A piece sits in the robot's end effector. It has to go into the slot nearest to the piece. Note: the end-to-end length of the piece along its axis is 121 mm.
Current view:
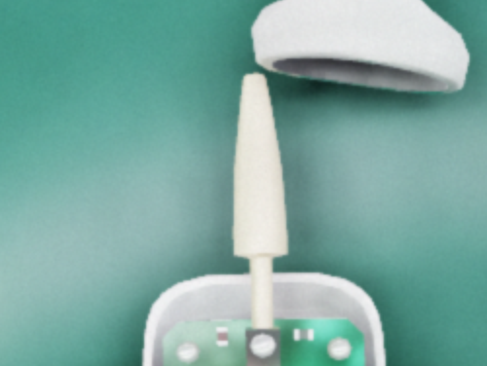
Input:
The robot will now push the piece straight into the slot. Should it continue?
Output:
Not yet. Tilt the piece's tail end 5 degrees to the left and 5 degrees away from the viewer, pivoting on its leading end. Shift the piece 13 mm to the right and 2 mm toward the viewer. Then slide it straight in.
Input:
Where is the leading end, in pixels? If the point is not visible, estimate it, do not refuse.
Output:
(254, 77)
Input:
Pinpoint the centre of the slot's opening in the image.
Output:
(361, 73)
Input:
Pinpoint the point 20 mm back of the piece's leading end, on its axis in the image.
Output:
(259, 219)
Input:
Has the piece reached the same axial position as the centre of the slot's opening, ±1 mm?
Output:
yes
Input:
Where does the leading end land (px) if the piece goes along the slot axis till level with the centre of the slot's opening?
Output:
(254, 71)
